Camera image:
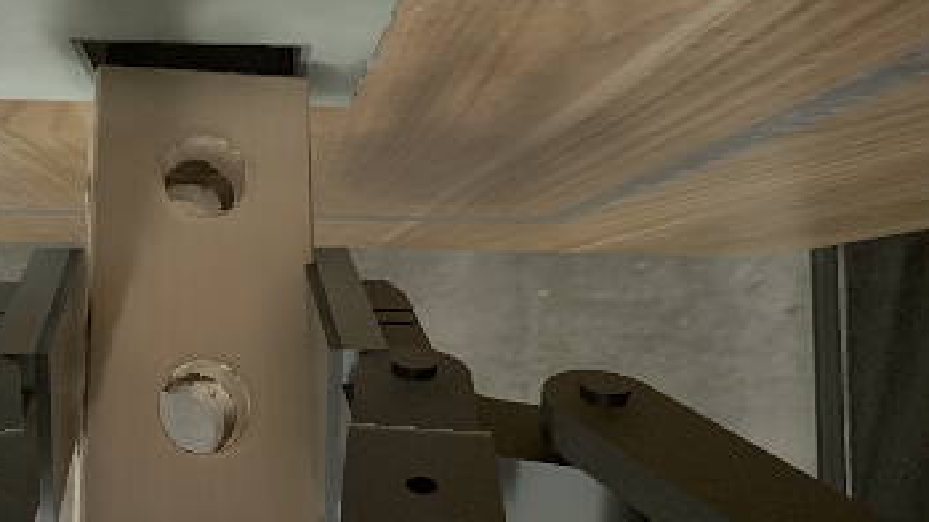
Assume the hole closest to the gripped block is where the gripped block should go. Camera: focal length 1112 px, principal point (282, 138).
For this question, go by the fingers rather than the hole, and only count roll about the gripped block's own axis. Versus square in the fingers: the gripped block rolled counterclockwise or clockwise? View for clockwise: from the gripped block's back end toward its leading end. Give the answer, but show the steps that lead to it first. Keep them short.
Across its leading end, its midline runs from (92, 103) to (288, 114)
Square in the fingers, that would run from (92, 108) to (290, 109)
So it's rolled about 7° clockwise
=> clockwise
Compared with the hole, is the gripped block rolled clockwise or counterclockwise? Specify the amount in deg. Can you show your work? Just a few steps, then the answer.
Across its leading end, its midline runs from (92, 103) to (288, 114)
Matched to the hole, that would run from (93, 109) to (290, 108)
So it's rolled about 9° clockwise
=> 9° clockwise
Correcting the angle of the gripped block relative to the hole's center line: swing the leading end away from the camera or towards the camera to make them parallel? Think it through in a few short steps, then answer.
If it were straight, the gripped block would be seen about 78° from end-on
It's seen about 68° from end-on
Its back end leans 78 - 68 = 10° towards the camera, so its leading end points away from the camera
=> towards
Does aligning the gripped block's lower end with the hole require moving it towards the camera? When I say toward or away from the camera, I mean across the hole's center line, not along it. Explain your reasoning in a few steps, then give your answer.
Leading end at (192, 108), hole at (195, 70)
Gap along the axis ≈ 5.3 mm
Pushed straight in, it lands at (193, 74)
Its miss has a component of 4.0 px away from the camera
Scale that way ≈ 1.6 px/mm
Offset = 4.0 / 1.6 = 2.5 mm
=> yes
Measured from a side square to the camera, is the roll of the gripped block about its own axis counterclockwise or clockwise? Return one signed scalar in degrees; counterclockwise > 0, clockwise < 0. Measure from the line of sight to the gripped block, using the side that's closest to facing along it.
-7
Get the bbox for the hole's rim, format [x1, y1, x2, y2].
[79, 40, 302, 95]
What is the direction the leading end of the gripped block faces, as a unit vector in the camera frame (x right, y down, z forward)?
[-0.02, -0.94, 0.35]
